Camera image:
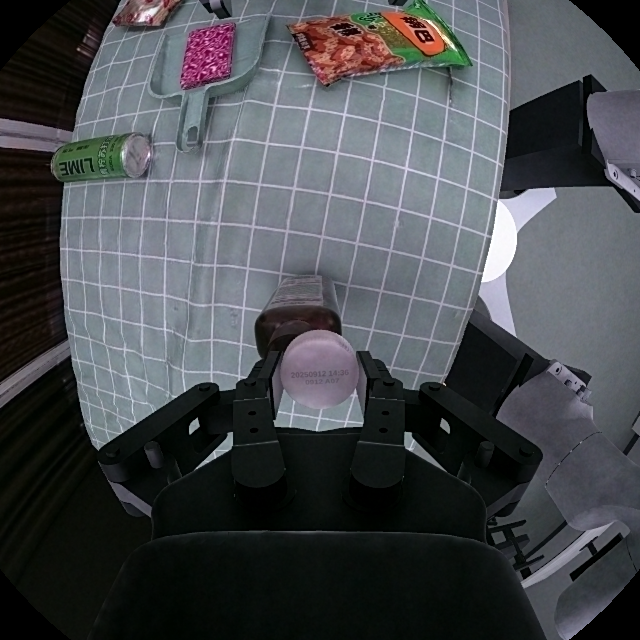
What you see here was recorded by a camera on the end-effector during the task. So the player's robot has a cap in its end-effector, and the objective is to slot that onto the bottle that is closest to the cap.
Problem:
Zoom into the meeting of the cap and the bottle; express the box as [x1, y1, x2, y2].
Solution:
[220, 290, 430, 500]
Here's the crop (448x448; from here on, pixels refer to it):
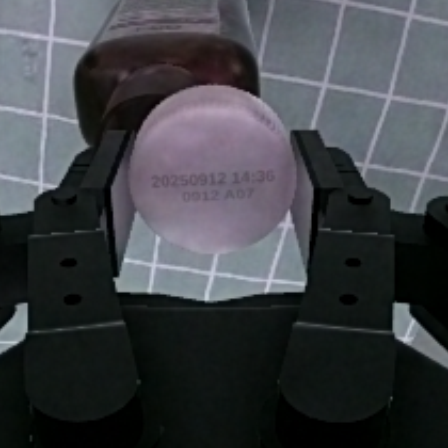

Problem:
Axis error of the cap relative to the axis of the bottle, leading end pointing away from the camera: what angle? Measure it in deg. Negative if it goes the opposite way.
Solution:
6

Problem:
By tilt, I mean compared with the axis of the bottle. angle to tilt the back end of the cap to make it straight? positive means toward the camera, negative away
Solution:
-6°

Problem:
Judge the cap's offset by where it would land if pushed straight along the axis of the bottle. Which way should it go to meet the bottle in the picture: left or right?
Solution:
Left

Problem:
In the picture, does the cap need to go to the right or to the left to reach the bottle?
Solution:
It needs to go to the left.

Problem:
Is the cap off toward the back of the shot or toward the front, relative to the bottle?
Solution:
Toward the front

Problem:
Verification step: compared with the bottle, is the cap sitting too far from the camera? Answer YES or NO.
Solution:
NO

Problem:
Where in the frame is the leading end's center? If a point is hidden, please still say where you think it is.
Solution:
(212, 160)

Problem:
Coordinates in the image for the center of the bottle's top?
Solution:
(155, 151)

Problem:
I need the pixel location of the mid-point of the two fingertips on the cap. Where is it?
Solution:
(212, 173)

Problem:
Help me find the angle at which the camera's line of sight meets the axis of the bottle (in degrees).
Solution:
29°

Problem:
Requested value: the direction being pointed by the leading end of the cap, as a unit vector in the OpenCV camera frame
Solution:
[0.00, -0.24, 0.97]

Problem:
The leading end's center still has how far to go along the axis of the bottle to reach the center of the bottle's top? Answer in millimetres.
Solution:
7.4 mm

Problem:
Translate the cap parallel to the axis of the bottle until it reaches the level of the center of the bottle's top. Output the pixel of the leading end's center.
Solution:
(212, 147)
